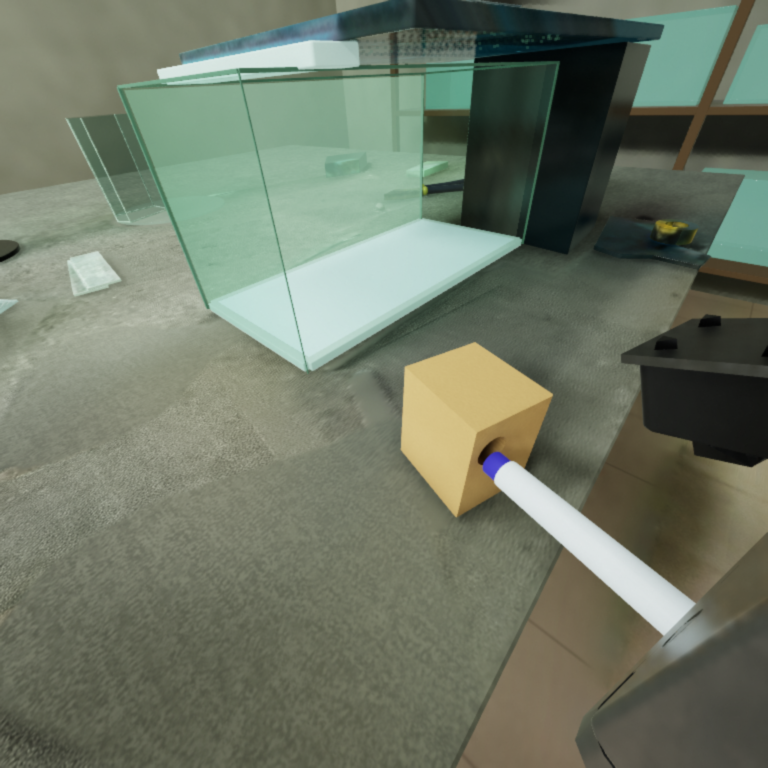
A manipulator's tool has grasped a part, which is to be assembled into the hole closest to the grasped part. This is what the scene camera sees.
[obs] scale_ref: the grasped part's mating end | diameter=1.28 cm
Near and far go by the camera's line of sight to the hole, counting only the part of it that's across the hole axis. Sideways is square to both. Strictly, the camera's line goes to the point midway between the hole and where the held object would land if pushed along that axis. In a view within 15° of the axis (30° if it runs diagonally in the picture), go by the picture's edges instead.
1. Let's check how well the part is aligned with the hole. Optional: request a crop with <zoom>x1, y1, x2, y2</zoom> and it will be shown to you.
<zoom>430, 420, 610, 600</zoom>
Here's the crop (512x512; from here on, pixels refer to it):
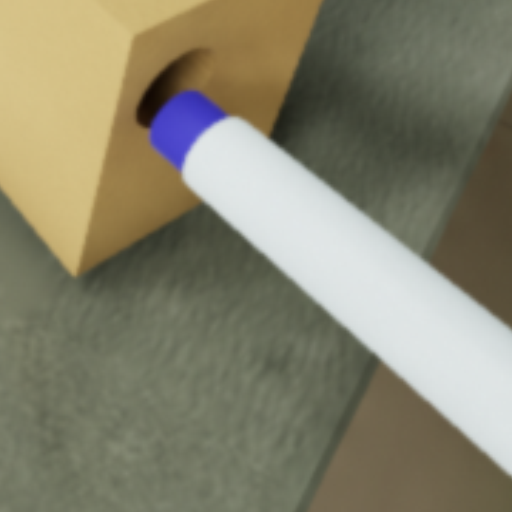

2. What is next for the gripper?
Swing the part's back end 3 degrees toward the bottom of the picture and 6 degrees away from the viewer, pivoting on its leading end. Shift the part 4 mm toward the top of the picture. Then guide it straight in.

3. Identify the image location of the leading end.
(175, 118)

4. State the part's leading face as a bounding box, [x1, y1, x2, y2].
[147, 88, 202, 147]

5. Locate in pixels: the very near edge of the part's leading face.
(161, 105)

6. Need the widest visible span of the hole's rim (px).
105

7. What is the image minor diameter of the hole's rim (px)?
44

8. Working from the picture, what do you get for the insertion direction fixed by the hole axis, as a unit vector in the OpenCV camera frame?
[-0.51, -0.54, 0.68]

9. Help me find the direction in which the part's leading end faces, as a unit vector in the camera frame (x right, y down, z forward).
[-0.49, -0.45, 0.75]

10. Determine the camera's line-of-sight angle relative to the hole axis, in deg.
67

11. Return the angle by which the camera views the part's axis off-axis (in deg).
62

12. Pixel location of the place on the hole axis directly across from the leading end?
(192, 103)

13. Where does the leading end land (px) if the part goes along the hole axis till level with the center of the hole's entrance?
(159, 103)
